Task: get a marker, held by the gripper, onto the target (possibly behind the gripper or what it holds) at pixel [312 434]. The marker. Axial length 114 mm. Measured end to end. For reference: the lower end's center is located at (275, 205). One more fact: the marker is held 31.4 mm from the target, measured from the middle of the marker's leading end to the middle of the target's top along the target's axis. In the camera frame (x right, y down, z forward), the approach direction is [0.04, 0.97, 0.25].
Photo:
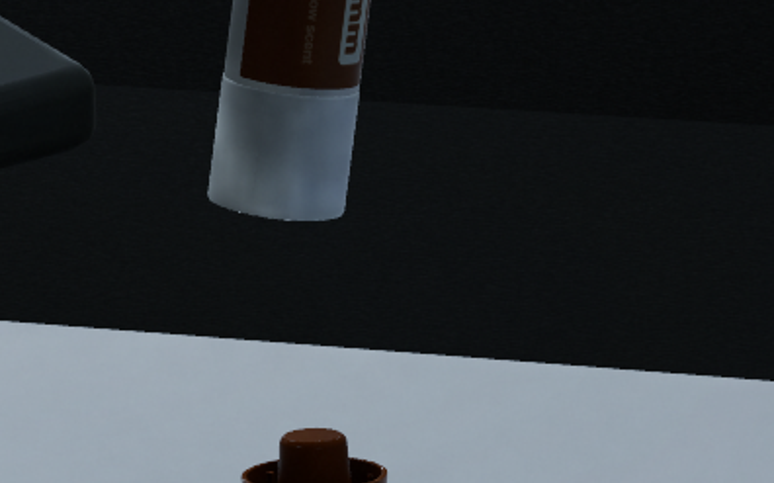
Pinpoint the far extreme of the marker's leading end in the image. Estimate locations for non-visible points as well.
(275, 191)

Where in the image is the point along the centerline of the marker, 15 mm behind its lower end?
(289, 92)

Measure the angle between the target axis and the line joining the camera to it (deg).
76

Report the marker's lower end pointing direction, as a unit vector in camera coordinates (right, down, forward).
[-0.11, 0.96, 0.24]

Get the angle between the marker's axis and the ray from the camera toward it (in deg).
78

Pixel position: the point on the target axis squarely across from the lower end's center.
(305, 199)

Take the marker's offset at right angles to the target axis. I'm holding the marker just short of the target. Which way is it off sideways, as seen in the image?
Left.

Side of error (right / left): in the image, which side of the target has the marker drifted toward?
Left

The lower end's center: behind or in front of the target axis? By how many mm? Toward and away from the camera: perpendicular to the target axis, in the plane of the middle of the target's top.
3.4 mm in front

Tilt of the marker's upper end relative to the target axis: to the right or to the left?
Right
